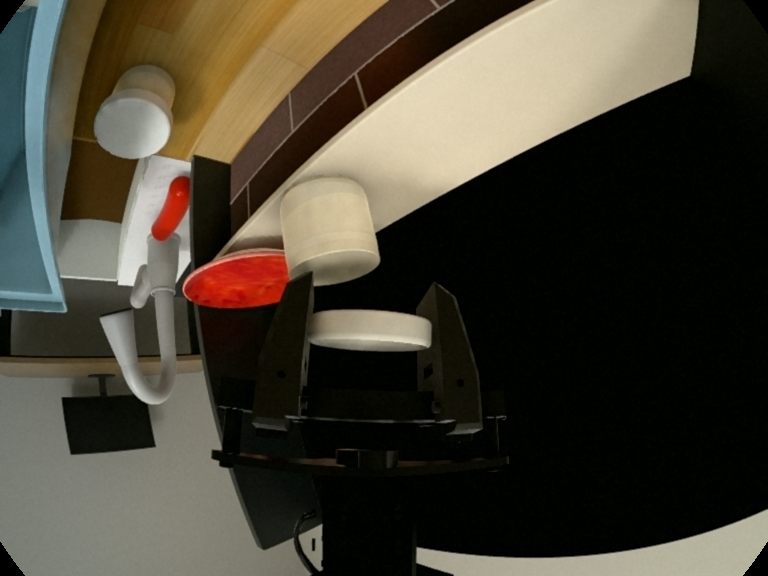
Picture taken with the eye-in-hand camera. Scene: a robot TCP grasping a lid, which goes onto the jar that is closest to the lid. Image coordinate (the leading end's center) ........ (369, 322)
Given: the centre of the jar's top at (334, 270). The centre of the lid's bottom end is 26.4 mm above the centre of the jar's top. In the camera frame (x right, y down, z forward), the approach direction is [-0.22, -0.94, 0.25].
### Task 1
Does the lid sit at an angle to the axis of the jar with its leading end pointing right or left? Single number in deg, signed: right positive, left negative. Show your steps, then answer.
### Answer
Leading end at (369, 322)
10 mm back along its center line: (368, 349)
If it were straight, that would be at (375, 348)
The difference has a component of 7.2 px left
At about 2.76 px/mm, that's 7.2 / 2.76 = 2.6 mm
Its rear end leans asin(2.6 / 10) = 15° that way, so its leading end points right
Answer: 15
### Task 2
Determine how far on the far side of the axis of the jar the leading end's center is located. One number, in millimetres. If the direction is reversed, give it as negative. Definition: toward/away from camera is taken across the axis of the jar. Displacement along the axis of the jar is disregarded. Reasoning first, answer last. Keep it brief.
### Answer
Leading end at (369, 322), jar at (334, 270)
Gap along the axis ≈ 26.4 mm
Pushed straight on, it lands at (355, 256)
Its miss has a component of 9.5 px to the near side
Scale that way ≈ 0.85 px/mm
Offset = 9.5 / 0.85 = 11.2 mm
Answer: -11.2
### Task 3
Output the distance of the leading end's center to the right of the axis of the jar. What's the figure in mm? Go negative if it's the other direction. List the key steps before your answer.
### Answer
Leading end at (369, 322), jar at (334, 270)
Gap along the axis ≈ 26.4 mm
Pushed straight on, it lands at (355, 256)
Its miss has a component of 22.7 px right
Scale that way ≈ 2.47 px/mm
Offset = 22.7 / 2.47 = 9.2 mm
Answer: 9.2
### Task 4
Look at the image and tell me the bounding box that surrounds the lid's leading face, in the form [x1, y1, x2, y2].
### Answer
[308, 309, 431, 331]
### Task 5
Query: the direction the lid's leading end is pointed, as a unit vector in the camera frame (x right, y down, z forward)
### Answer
[0.04, -0.96, 0.27]
